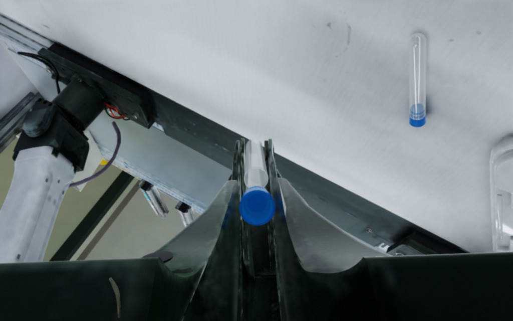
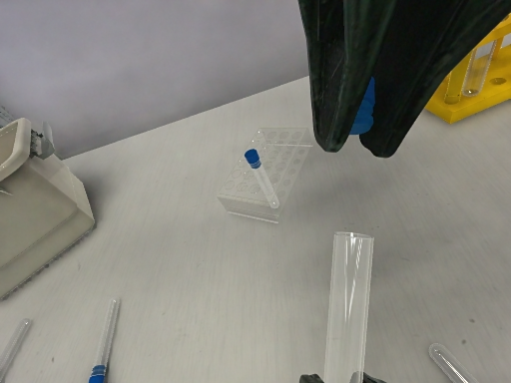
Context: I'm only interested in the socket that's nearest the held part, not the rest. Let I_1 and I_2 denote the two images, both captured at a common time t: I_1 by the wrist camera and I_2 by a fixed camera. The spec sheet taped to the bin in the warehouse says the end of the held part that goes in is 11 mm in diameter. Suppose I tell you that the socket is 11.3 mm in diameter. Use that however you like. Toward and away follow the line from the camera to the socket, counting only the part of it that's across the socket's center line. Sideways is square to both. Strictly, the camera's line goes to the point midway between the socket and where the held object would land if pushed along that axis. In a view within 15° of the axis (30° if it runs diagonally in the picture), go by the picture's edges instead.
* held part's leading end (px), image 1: (256, 198)
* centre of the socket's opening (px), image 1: (256, 178)
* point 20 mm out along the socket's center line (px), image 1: (257, 192)
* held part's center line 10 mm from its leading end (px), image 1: (257, 204)
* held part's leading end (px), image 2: (355, 129)
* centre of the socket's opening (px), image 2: (353, 234)
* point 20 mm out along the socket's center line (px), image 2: (358, 173)
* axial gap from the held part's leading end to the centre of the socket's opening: 35 mm
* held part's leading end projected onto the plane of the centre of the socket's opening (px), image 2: (347, 233)
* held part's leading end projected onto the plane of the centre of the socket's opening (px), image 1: (255, 173)

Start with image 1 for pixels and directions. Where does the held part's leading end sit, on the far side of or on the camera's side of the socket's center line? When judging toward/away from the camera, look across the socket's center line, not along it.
camera's side

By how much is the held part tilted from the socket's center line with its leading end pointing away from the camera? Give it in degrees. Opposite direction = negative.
9.8
